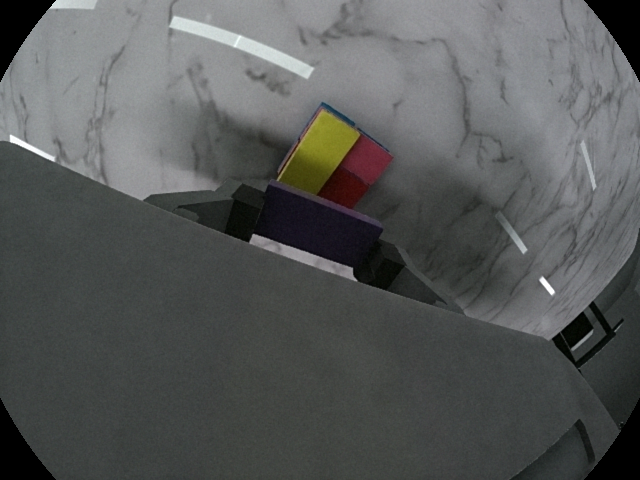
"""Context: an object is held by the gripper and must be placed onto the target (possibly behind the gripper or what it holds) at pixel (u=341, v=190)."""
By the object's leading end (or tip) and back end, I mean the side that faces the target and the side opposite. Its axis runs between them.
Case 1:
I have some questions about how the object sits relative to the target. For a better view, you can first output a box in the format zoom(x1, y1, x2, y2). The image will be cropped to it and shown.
zoom(240, 70, 450, 280)
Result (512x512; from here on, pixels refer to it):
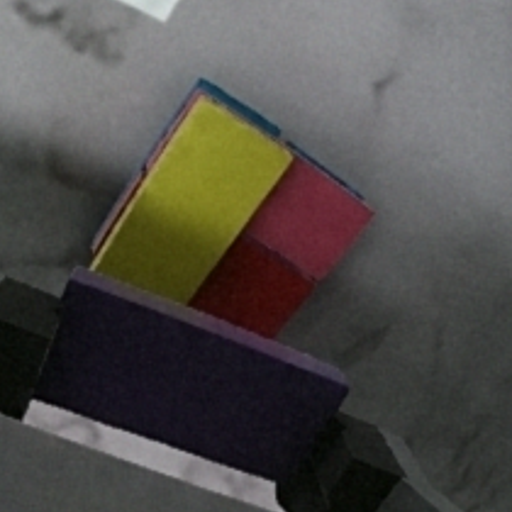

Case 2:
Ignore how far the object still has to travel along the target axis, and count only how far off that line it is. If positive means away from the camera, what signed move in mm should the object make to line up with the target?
+7.2 mm

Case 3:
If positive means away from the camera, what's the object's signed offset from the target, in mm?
-7.2 mm

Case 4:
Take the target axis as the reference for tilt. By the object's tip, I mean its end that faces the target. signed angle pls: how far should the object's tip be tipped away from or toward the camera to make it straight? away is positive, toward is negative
-7°

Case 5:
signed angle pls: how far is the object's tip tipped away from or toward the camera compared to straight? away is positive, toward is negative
+7°

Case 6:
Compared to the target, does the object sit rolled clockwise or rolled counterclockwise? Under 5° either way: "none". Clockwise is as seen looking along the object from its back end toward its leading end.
counterclockwise

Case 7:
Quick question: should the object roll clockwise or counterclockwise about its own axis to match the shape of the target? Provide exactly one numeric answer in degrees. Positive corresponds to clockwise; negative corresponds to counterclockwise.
10

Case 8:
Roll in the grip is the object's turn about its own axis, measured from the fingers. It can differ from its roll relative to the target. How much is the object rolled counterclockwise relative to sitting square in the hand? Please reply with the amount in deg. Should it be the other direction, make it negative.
1

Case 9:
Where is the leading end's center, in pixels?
(188, 371)

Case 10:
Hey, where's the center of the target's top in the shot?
(247, 294)

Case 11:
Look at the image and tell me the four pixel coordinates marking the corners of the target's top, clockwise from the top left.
(228, 228), (318, 286), (263, 353), (174, 304)

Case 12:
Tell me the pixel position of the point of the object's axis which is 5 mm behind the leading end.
(189, 387)

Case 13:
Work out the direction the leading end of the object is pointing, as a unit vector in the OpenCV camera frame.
[-0.04, -0.50, 0.86]

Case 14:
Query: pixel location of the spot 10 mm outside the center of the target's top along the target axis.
(254, 317)

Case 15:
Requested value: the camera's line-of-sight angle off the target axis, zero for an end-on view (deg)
27°

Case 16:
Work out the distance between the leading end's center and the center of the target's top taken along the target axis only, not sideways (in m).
0.0356 m

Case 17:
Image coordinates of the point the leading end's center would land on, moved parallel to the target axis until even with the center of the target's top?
(179, 276)
